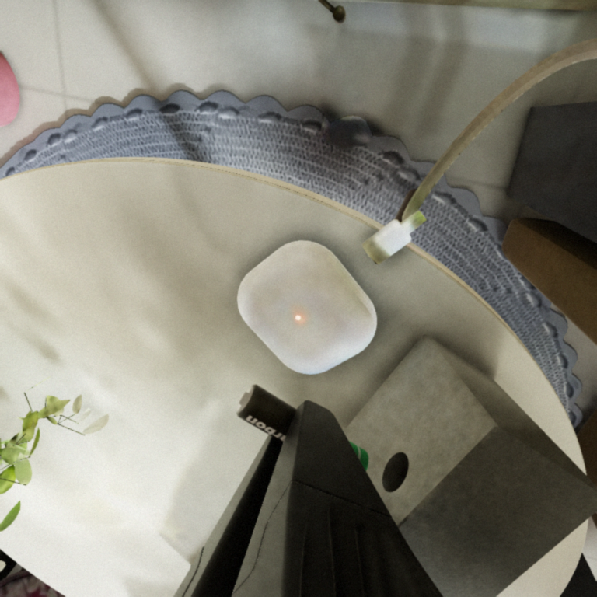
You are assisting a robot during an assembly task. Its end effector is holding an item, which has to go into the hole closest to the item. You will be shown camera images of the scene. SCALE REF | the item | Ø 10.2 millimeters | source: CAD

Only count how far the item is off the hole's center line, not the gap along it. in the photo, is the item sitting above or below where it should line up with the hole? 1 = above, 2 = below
2
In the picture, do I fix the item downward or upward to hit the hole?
Fix it upward in the picture.
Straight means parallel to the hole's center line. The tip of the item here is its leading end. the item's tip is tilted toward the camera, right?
no
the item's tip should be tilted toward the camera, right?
yes
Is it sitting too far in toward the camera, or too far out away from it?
Too far in toward the camera
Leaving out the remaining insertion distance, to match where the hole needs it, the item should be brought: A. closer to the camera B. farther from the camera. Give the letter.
B
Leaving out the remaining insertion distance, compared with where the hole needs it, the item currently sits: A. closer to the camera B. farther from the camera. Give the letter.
A
